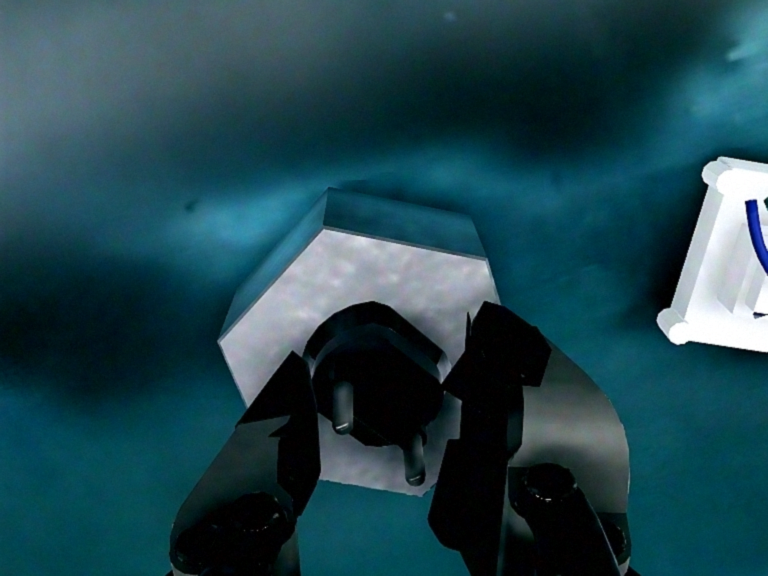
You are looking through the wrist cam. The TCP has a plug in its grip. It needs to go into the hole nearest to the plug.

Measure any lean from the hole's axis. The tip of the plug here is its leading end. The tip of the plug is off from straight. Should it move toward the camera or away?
away
